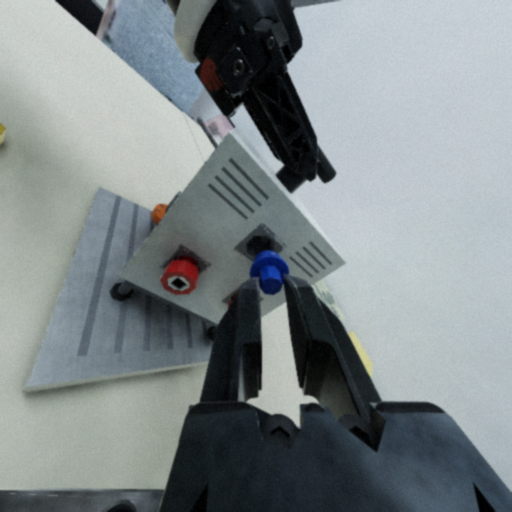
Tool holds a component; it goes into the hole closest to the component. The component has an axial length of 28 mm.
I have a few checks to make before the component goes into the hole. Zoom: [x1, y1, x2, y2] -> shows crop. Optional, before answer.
[220, 220, 320, 320]
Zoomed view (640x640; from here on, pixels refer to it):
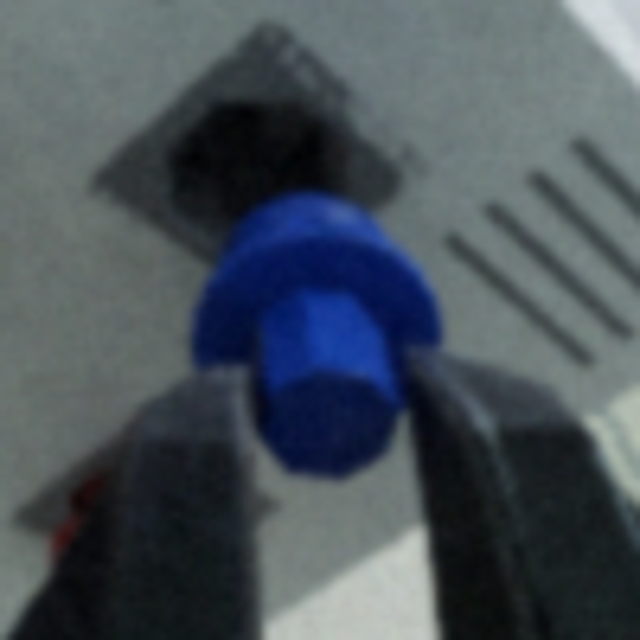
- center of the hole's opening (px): (254, 178)
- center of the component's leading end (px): (303, 264)
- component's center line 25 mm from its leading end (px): (326, 405)
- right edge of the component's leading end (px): (386, 252)
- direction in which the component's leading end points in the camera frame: [-0.02, -0.45, 0.89]
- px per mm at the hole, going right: 9.0
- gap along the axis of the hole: 13.4 mm
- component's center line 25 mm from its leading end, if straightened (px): (335, 442)
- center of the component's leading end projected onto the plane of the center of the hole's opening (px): (290, 192)
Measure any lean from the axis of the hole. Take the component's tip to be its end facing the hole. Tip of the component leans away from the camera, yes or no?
Yes
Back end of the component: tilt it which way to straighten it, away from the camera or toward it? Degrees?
Away from the camera, 10°
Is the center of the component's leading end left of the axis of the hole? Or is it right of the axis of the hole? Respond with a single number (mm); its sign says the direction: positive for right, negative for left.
3.8
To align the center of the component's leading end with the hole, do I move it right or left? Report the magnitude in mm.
left, 3.8 mm
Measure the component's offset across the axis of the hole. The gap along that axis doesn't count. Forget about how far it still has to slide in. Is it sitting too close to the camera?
No
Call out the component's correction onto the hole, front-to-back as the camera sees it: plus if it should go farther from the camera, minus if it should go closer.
-2.6 mm
